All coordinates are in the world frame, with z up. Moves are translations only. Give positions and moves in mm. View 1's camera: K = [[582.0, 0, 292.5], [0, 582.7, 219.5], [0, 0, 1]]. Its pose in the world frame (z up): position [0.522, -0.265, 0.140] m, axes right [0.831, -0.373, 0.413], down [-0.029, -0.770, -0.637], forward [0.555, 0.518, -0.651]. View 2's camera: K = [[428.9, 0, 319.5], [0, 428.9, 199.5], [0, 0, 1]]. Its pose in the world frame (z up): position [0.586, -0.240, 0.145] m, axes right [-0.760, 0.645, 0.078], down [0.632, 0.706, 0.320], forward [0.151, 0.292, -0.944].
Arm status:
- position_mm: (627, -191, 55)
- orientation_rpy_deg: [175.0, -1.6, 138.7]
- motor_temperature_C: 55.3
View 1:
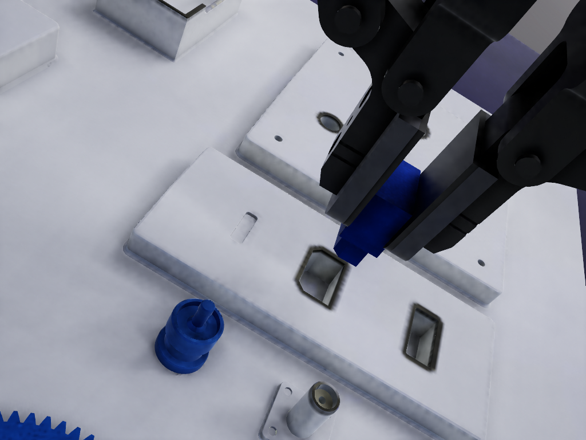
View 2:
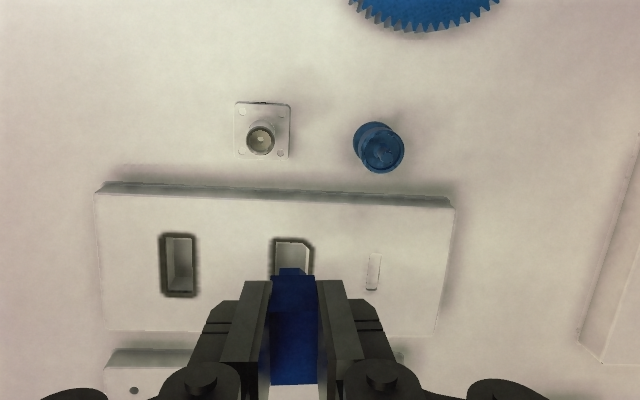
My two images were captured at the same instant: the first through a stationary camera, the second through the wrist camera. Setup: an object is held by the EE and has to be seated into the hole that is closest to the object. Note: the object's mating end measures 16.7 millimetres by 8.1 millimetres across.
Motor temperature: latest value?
55.3 C
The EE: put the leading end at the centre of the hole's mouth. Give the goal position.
(629, -189, 36)
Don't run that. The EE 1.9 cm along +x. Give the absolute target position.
(646, -191, 55)
